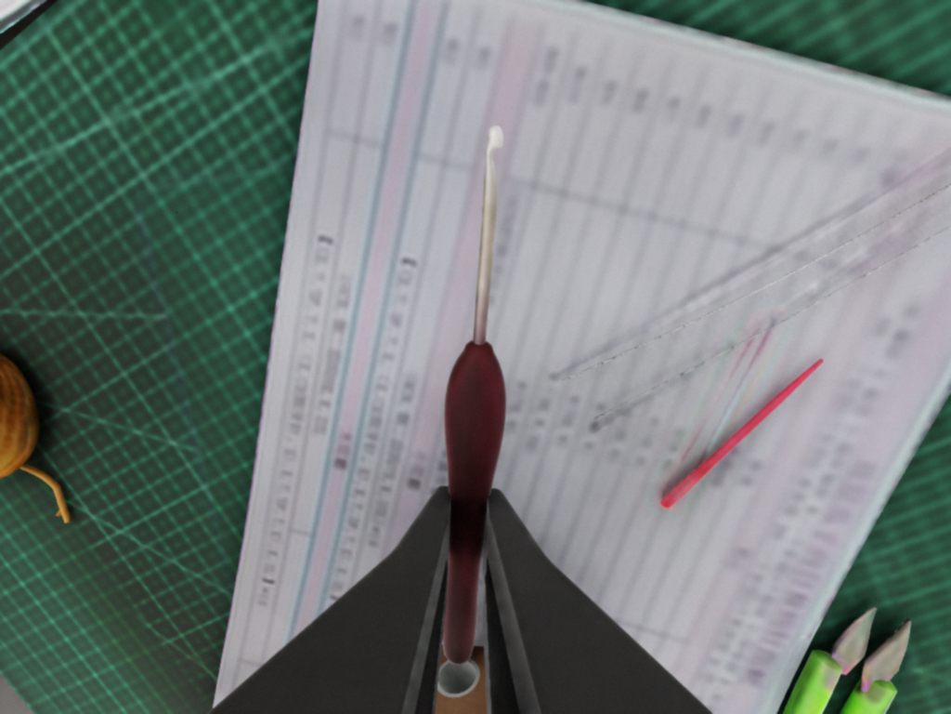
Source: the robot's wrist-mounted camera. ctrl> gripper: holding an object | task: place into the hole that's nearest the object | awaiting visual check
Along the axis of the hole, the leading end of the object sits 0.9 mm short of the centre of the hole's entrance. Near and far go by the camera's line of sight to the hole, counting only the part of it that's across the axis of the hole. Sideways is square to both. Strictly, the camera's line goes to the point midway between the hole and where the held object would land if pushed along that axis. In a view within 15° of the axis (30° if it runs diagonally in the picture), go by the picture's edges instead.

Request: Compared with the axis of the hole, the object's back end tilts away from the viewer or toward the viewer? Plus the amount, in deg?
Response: 11° toward
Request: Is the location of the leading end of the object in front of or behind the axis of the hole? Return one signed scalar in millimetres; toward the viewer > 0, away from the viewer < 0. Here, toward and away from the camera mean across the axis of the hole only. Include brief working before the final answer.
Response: Leading end at (457, 656), hole at (457, 676)
Gap along the axis ≈ 0.9 mm
Pushed straight in, it lands at (458, 658)
Its miss has a component of 13.7 px away from the viewer
Scale that way ≈ 3.4 px/mm
Offset = 13.7 / 3.4 = 4.0 mm
Answer: -4.0
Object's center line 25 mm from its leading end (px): (461, 601)
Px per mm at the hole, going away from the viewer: 3.5
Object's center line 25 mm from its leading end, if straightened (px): (428, 602)
